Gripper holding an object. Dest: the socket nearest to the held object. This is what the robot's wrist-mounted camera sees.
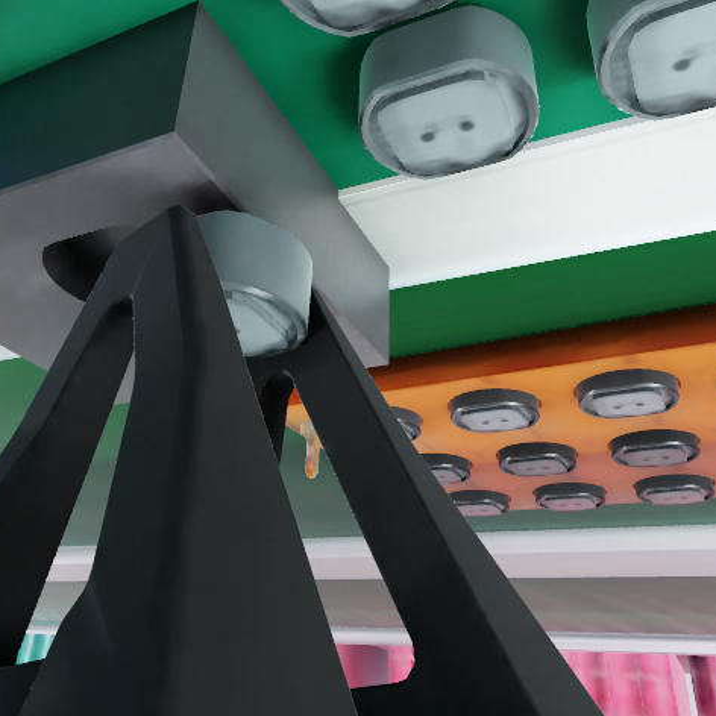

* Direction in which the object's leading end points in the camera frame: [0.09, -0.87, 0.48]
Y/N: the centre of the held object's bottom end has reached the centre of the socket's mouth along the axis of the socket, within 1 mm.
No
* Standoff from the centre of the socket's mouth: 6.0 mm
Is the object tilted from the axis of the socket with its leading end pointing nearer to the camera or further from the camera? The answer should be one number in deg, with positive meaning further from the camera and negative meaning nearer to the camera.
-1
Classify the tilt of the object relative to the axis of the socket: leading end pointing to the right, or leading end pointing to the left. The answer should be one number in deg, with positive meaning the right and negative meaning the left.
0
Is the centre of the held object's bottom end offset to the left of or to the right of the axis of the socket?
Right
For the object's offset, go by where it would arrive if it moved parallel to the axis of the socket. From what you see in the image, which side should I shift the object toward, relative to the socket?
The left
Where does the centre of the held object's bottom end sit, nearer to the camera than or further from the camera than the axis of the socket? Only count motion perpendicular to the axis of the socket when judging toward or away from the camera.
Nearer
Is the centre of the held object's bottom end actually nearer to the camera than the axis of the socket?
Yes
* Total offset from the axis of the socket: 26.5 mm
